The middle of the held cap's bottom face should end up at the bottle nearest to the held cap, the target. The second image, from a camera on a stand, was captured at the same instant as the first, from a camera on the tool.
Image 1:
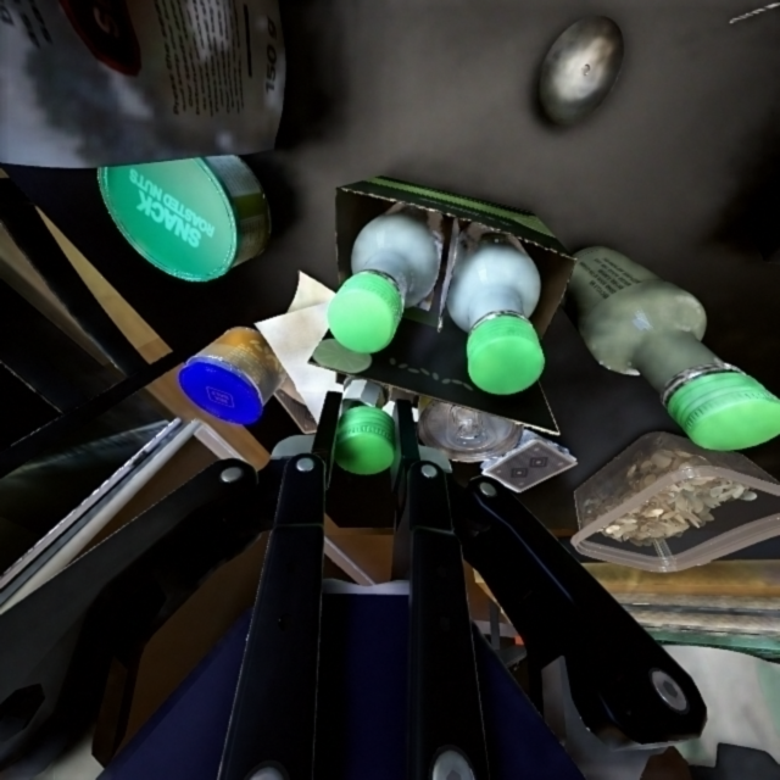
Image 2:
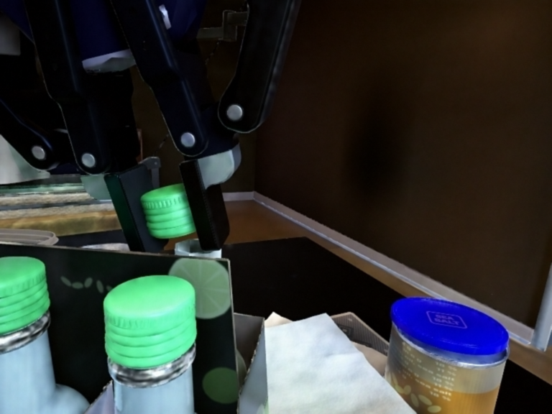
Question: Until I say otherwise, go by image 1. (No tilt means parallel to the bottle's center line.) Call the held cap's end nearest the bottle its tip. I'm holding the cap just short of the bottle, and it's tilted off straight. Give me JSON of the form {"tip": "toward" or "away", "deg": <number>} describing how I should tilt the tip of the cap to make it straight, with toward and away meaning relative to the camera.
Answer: {"tip": "toward", "deg": 6}
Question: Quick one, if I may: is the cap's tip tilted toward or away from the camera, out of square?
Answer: Away
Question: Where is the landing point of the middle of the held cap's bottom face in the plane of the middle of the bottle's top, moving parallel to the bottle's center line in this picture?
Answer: (371, 412)
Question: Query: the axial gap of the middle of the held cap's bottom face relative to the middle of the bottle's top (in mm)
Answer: 8.4
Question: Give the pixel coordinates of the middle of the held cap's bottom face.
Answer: (366, 425)
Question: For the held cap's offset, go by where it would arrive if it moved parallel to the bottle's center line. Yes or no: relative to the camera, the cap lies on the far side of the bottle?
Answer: No
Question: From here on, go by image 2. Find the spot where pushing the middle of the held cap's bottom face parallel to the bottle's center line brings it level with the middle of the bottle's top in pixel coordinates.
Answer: (181, 246)
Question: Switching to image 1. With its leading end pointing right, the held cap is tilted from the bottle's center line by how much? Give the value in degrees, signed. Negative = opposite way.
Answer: -12
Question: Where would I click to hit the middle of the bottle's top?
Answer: (357, 413)
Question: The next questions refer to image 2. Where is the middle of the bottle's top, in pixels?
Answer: (197, 245)
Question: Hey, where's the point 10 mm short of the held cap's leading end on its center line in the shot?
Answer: (175, 205)
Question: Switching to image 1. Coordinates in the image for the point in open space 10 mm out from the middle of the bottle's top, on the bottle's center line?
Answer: (351, 428)
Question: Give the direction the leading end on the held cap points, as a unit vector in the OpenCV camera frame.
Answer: [-0.03, -0.60, 0.80]
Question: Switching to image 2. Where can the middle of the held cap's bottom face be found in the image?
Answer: (181, 228)
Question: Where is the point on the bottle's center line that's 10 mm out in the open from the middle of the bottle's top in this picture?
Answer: (197, 223)
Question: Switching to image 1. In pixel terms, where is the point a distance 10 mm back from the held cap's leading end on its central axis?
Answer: (365, 443)
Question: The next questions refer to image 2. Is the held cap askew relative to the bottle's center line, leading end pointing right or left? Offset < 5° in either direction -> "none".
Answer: Right
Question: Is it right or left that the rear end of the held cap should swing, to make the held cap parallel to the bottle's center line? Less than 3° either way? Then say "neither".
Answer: Right
